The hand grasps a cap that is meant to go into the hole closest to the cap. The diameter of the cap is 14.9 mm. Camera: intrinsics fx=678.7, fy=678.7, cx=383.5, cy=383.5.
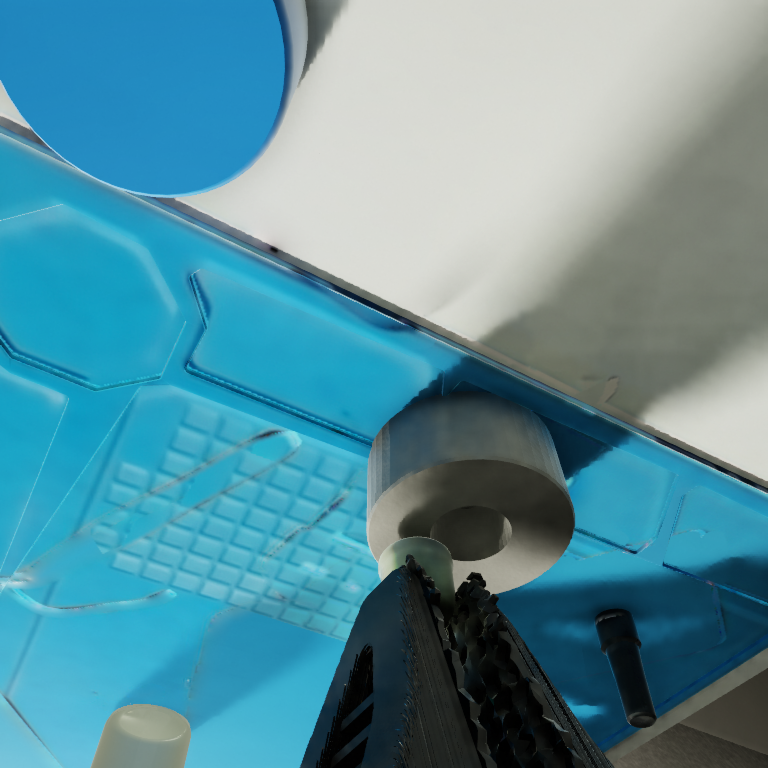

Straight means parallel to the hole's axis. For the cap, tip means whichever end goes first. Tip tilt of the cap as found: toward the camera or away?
As found, the tip is tilted 4° away from the camera.

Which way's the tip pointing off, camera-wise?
Away from the camera.

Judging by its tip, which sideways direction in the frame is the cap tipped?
Left

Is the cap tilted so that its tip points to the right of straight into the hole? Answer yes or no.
no

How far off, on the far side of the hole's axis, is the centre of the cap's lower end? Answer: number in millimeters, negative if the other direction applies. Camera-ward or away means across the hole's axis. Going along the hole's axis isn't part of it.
+2

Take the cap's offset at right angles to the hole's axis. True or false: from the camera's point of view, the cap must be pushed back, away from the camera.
False

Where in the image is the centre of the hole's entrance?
(470,534)

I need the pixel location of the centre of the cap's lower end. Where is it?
(415,563)

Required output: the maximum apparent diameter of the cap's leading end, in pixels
75 px

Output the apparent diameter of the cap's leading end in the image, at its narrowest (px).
53 px

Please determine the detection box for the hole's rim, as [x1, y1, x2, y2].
[429, 505, 511, 561]

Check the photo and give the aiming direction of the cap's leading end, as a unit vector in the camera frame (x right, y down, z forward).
[-0.04, -0.53, 0.85]

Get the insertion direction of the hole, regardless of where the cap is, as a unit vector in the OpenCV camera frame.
[-0.01, -0.60, 0.80]

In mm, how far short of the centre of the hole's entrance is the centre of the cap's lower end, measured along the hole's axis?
5 mm

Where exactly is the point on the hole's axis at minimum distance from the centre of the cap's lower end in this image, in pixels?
(473,552)

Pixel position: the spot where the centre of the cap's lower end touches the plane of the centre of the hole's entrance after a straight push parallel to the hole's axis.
(414,545)
